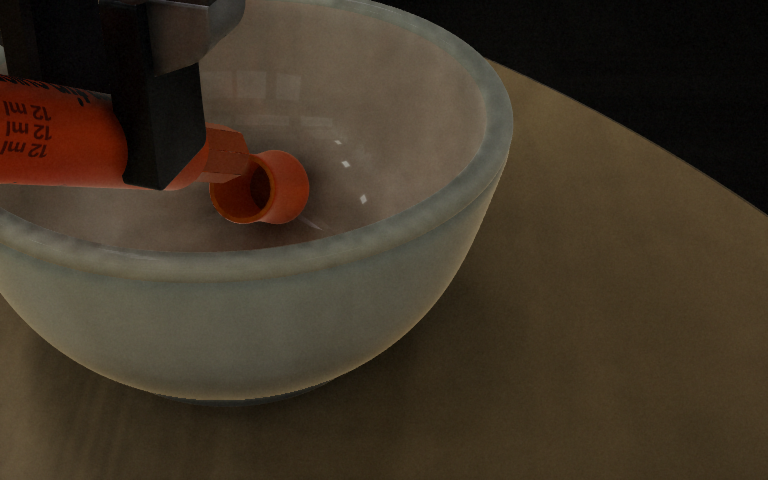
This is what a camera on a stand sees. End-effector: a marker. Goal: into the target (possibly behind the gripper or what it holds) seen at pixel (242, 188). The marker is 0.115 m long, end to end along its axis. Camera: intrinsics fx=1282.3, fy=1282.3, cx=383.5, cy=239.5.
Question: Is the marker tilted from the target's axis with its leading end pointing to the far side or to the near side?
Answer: Near side

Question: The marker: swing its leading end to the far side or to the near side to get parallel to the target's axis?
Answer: Far side

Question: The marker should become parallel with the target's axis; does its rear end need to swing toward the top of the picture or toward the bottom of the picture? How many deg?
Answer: 2° down

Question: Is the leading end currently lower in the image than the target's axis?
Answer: No

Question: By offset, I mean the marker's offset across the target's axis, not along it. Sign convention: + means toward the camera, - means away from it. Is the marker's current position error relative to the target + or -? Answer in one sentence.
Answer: The error is +.

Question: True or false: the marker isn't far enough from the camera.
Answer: True
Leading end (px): (222, 154)
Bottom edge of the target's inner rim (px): (242, 218)
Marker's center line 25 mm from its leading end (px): (174, 148)
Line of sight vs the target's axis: 20°
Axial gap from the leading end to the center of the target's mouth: 20 mm
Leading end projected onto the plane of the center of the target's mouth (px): (251, 155)
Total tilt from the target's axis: 4°
